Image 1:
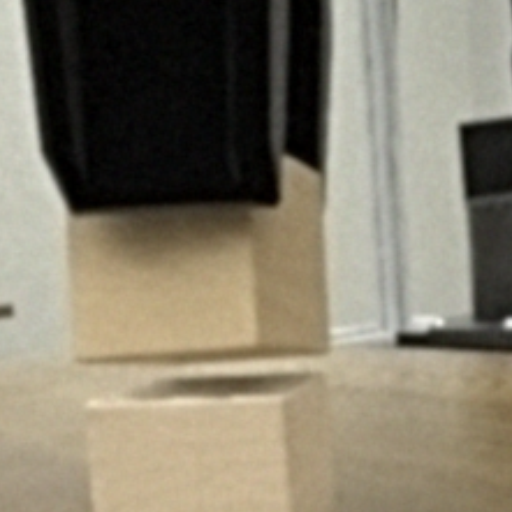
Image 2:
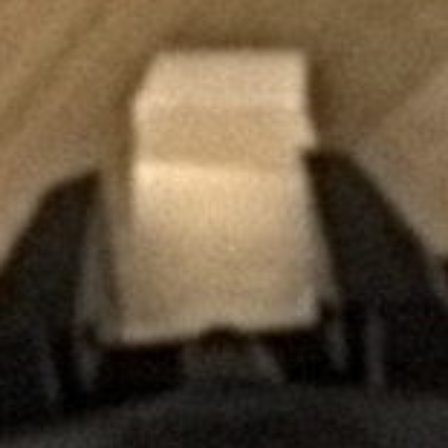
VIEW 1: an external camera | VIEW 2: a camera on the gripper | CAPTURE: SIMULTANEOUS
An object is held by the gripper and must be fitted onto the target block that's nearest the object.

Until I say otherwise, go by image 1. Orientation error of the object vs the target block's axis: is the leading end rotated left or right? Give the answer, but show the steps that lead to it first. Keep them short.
Leading end at (209, 359)
20 mm back along its center line: (202, 222)
If it were straight, that would be at (198, 220)
The difference has a component of 4.1 px right
At about 6.99 px/mm, that's 4.1 / 6.99 = 0.6 mm
Its back end leans asin(0.6 / 20) = 2° that way, so its leading end points left
Answer: Left

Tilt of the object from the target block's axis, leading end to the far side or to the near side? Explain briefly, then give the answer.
If it were straight, the object would be seen about 85° from end-on
It's seen about 93° from end-on
Its back end leans 93 - 85 = 8° to the far side, so its leading end points to the near side
Answer: Near side

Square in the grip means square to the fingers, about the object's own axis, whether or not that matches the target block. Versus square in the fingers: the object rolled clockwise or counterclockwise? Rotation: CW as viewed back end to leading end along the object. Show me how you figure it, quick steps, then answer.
Across its leading end, its midline runs from (125, 364) to (298, 352)
Square in the fingers, that would run from (116, 364) to (304, 353)
So it's rolled about 12° clockwise
Answer: Clockwise

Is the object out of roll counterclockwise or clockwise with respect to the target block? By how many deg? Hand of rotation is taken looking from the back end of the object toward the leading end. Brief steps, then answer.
Across its leading end, its midline runs from (125, 364) to (298, 352)
Matched to the target block, that would run from (118, 364) to (302, 353)
So it's rolled about 8° clockwise
Answer: 8° clockwise
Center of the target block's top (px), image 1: (213, 385)
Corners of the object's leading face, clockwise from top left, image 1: (70, 363), (257, 349), (332, 355), (171, 366)
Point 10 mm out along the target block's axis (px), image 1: (208, 317)
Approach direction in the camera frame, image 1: [0.06, 0.99, 0.11]
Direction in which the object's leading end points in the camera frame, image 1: [0.05, 1.00, -0.02]
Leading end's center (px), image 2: (215, 184)
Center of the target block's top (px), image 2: (219, 176)
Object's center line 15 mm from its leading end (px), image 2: (218, 220)
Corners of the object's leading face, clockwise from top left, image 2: (141, 100), (307, 116), (285, 264), (127, 250)
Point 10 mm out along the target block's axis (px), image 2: (213, 200)
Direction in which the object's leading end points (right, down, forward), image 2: [0.00, -0.42, 0.91]
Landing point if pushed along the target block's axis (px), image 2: (217, 175)
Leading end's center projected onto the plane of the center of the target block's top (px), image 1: (211, 386)
